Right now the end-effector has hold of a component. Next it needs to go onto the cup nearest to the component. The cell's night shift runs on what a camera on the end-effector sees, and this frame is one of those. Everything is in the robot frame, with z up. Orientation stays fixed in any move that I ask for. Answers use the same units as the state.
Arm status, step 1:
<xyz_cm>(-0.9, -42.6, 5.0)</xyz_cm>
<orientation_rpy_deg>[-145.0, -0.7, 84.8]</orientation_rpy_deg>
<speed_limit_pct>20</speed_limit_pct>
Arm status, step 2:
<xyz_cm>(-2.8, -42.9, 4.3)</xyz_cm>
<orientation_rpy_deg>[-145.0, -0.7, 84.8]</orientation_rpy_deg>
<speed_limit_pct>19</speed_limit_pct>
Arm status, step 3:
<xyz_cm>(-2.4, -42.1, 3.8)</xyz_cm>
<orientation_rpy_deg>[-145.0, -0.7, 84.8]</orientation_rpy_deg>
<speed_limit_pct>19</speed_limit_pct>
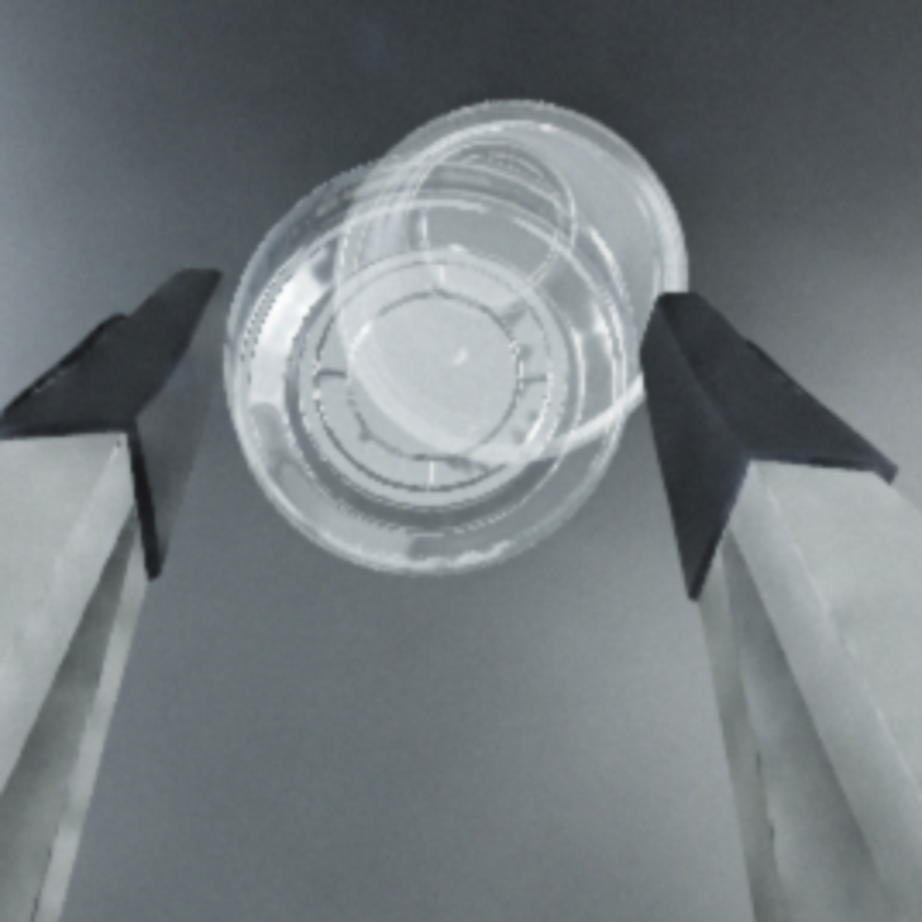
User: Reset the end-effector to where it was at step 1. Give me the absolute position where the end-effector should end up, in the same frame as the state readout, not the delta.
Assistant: (-0.9, -42.6, 5.0)
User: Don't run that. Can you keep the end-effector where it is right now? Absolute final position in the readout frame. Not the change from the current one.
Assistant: (-2.4, -42.1, 3.8)
